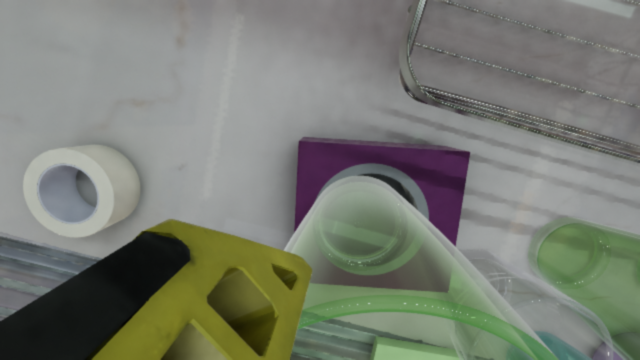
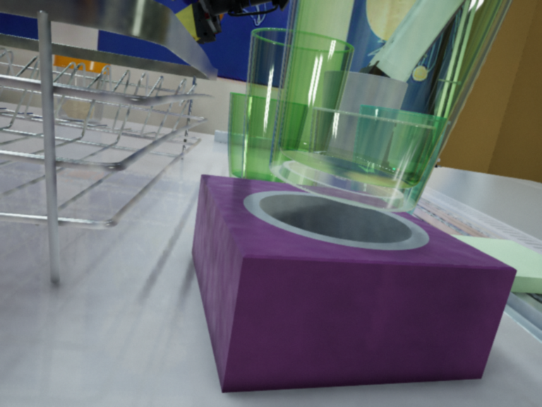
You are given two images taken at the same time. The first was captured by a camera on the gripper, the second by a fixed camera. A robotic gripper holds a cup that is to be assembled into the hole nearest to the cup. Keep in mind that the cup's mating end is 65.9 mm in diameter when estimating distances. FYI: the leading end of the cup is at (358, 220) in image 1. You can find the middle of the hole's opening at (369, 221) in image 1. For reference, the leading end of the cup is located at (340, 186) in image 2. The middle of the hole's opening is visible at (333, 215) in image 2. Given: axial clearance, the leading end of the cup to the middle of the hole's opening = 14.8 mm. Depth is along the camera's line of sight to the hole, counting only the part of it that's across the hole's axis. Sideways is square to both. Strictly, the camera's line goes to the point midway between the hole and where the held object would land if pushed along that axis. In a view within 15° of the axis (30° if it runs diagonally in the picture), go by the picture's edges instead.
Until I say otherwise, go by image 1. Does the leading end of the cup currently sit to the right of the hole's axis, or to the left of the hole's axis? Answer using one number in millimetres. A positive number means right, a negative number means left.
-6.7
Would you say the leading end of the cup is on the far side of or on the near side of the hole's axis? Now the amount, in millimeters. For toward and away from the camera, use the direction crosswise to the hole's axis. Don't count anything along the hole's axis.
Near side, 8.2 mm
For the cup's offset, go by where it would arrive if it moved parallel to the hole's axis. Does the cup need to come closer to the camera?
No.
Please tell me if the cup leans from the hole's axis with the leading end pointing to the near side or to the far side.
Near side
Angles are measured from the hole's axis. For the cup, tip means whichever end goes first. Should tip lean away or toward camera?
away
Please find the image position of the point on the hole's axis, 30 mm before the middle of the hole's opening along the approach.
(376, 237)
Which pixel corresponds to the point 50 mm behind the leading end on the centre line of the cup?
(363, 259)
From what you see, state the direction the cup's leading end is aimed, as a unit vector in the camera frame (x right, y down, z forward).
[0.08, -0.25, 0.96]
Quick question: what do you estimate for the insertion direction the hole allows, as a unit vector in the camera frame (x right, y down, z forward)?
[0.02, -0.19, 0.98]
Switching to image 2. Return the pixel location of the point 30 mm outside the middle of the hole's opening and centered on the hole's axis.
(347, 147)
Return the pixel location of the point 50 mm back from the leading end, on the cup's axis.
(377, 59)
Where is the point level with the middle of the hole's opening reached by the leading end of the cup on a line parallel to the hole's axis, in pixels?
(332, 221)
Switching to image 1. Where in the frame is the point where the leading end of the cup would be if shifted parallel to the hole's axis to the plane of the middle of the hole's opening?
(356, 213)
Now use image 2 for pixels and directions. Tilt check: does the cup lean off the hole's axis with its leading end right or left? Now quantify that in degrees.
Left, 4.5°
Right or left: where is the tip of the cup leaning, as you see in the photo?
left
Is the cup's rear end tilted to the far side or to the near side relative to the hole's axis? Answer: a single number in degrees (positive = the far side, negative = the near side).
-0.9
